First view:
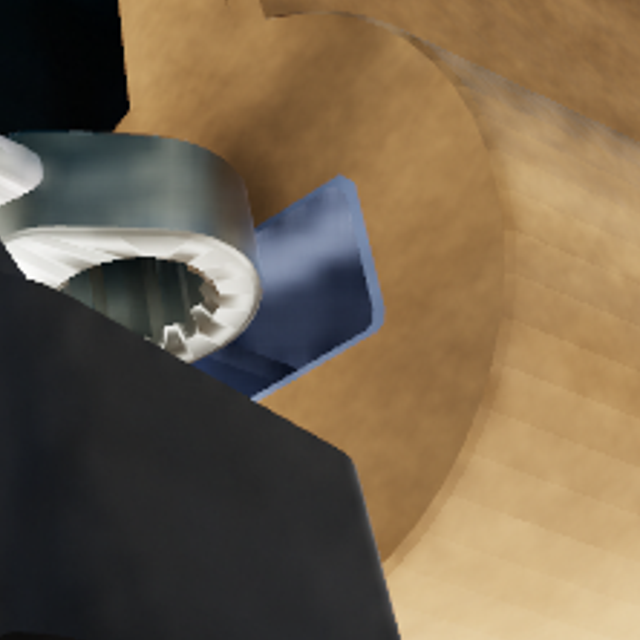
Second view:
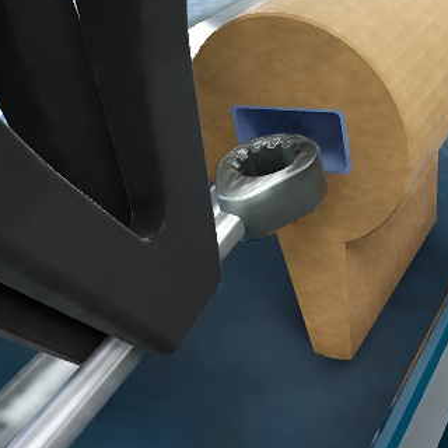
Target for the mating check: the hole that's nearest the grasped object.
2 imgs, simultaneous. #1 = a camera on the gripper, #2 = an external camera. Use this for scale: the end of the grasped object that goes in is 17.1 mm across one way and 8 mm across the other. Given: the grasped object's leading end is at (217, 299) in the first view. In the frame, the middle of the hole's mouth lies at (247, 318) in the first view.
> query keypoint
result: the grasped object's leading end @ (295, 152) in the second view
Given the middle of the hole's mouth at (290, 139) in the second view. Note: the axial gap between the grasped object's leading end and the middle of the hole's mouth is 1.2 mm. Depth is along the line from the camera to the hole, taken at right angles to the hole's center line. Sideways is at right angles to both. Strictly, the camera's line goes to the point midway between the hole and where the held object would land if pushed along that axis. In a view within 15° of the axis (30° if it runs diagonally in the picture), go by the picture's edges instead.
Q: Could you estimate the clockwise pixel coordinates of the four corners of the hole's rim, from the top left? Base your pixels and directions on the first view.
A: (128, 314), (342, 179), (376, 324), (153, 455)
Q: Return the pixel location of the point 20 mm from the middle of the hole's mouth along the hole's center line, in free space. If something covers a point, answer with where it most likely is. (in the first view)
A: (25, 233)
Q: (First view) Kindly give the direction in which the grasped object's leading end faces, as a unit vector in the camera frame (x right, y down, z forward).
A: [0.78, 0.40, 0.48]
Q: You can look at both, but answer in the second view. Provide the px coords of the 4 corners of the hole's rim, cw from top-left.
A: (234, 107), (339, 112), (348, 172), (247, 163)
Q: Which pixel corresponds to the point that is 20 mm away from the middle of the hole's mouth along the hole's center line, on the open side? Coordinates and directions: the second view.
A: (229, 198)
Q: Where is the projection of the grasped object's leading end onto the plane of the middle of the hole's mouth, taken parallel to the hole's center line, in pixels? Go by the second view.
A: (298, 149)
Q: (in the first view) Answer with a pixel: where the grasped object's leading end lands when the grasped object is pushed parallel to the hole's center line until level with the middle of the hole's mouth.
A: (229, 304)
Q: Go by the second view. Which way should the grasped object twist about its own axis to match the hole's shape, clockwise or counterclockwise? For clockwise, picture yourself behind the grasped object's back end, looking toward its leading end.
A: clockwise
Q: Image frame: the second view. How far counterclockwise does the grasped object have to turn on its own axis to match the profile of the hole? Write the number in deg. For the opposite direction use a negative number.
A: -1.9
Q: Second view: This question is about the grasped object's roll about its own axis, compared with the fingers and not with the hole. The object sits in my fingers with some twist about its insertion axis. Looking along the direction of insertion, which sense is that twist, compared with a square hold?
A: Clockwise
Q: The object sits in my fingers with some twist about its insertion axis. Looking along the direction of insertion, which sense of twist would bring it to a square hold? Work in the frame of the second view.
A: Counterclockwise
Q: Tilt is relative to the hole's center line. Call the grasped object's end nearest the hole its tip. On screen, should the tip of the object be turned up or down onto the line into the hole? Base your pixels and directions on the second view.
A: down
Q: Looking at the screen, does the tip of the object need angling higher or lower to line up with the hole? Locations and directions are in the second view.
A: Lower
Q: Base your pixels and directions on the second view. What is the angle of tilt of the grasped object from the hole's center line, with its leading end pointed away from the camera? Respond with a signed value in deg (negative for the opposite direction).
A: -2.3
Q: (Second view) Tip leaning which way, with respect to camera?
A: Toward the camera.
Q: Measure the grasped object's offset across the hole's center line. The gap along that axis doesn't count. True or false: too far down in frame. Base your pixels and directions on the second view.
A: True
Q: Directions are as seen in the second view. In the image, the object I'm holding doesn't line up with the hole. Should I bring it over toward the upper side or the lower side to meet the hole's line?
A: upper
